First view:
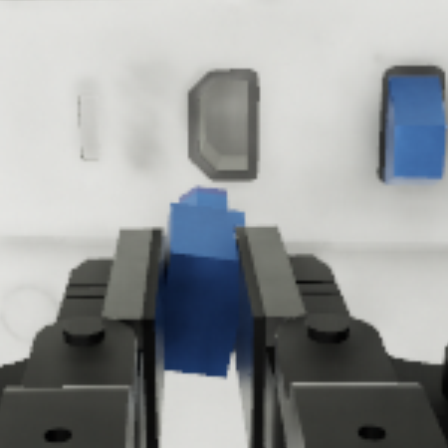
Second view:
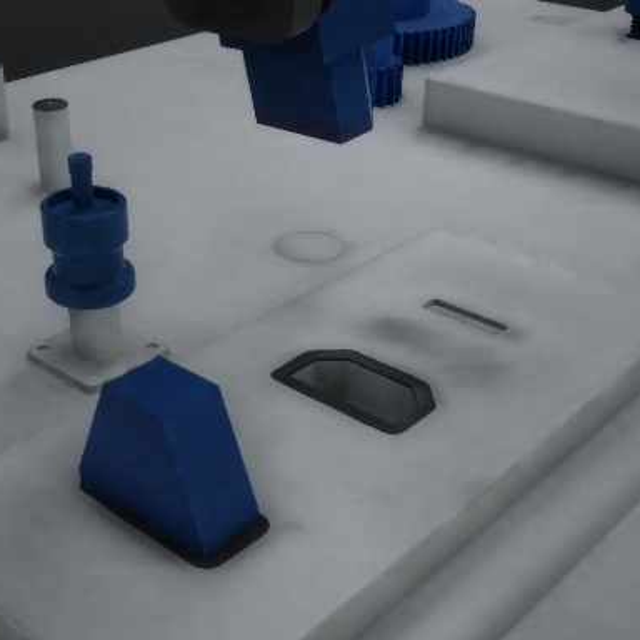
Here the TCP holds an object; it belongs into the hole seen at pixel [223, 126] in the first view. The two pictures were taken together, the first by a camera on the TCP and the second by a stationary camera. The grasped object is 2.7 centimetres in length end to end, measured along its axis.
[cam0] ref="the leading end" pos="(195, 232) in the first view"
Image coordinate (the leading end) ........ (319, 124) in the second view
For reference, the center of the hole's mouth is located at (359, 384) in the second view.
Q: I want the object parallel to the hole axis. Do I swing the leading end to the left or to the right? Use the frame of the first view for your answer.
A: Right
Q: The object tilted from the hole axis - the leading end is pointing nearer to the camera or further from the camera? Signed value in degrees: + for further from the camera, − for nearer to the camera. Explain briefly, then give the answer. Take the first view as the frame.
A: Leading end at (195, 232)
20 mm back along its center line: (198, 292)
If it were straight, that would be at (182, 274)
The difference has a component of 12.2 px further from the camera
At about 5.88 px/mm, that's 12.2 / 5.88 = 2.1 mm
Its tail end leans asin(2.1 / 20) = 6° that way, so its leading end points nearer to the camera
Answer: -6
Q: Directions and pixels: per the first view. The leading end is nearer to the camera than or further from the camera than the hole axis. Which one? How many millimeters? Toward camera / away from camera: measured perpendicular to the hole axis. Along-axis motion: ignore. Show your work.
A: The first view: leading end at (195, 232), hole at (223, 126)
The second view: leading end at (319, 124), hole at (359, 384)
Let g be the gap along the axis, d the offset away from the first view's camera, and s the offset to the right in the first view
s ≈ 1.4 mm
In the first view it looks 18.8 mm out along the axis: 0.24 g + 0.97 d - 0.01 s = 18.8
In the second view it looks 33.9 mm out along the axis: 0.85 g + 0.43 d - 0.31 s = 33.9
Solving: g = 35.0 mm, d = 10.7 mm
Answer: Further, 10.7 mm
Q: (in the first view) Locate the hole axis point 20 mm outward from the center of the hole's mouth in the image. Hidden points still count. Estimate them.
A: (214, 151)
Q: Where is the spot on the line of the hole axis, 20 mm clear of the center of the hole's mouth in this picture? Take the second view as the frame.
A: (367, 256)
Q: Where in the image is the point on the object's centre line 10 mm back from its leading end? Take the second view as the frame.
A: (307, 48)
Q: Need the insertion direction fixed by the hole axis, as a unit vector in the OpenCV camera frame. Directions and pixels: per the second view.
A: [0.00, 0.86, 0.51]
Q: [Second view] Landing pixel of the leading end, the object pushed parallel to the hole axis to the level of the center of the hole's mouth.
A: (311, 354)
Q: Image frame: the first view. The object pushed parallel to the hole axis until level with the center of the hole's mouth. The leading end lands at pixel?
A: (214, 176)
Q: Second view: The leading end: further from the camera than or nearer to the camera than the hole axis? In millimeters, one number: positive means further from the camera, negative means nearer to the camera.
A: 7.9
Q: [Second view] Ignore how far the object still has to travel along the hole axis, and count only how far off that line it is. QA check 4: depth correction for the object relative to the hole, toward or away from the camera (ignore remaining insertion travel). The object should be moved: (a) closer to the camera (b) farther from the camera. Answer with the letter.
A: a
